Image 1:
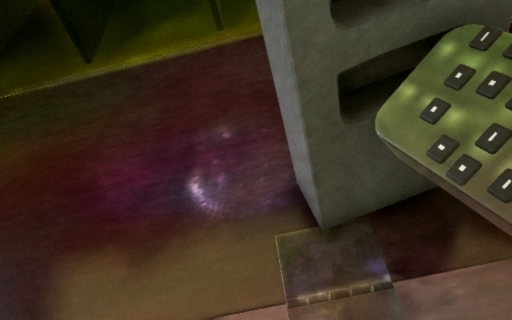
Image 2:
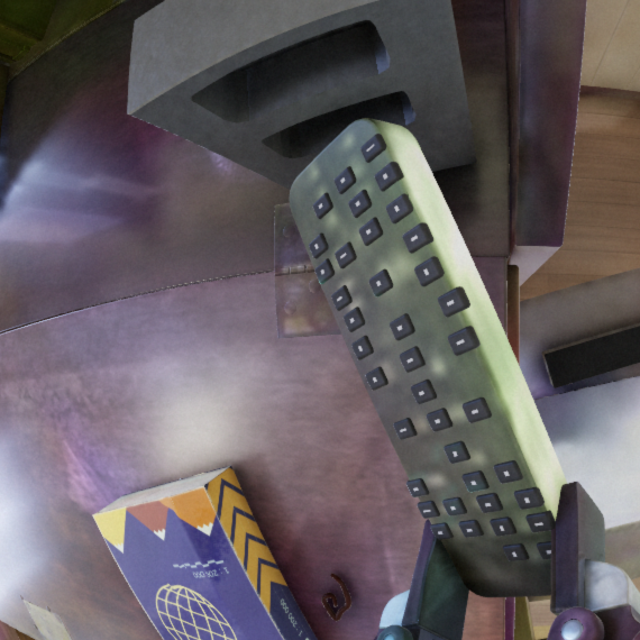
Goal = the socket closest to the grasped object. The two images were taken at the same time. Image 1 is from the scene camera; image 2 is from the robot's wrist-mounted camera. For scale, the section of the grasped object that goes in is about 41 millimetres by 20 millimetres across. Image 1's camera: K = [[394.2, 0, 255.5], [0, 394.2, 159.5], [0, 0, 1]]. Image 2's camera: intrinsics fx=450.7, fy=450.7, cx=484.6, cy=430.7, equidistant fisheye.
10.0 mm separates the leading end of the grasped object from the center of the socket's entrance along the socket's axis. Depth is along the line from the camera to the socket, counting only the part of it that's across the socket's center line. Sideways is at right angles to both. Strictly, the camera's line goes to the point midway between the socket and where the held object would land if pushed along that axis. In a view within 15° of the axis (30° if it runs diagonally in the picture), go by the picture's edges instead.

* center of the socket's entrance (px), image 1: (402, 78)
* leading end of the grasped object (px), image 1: (419, 88)
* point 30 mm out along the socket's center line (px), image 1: (460, 130)
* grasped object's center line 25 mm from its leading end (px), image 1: (492, 123)
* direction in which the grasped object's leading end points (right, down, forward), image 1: [-0.46, -0.51, 0.73]
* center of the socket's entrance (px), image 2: (340, 127)
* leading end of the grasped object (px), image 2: (342, 152)
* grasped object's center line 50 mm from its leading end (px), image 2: (405, 299)
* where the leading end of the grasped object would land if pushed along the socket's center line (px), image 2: (337, 124)
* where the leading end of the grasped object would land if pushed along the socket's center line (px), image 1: (401, 72)
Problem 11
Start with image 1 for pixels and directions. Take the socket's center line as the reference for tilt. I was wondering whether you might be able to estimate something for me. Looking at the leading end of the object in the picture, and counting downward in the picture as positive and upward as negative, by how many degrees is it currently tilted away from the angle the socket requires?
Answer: +12°
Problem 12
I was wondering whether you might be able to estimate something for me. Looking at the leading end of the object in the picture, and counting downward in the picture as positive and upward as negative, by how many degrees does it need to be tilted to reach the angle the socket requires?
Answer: -12°
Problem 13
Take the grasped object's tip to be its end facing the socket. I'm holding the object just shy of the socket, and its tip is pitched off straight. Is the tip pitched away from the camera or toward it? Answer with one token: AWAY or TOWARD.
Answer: TOWARD
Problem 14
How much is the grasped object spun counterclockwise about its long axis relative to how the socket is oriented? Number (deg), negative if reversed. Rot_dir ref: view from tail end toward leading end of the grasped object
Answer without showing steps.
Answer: 28
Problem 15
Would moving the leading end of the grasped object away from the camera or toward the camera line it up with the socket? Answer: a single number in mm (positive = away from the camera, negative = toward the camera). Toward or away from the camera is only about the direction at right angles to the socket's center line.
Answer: 1.9
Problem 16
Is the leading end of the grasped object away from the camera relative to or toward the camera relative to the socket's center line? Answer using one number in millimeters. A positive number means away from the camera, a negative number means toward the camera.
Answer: -1.9
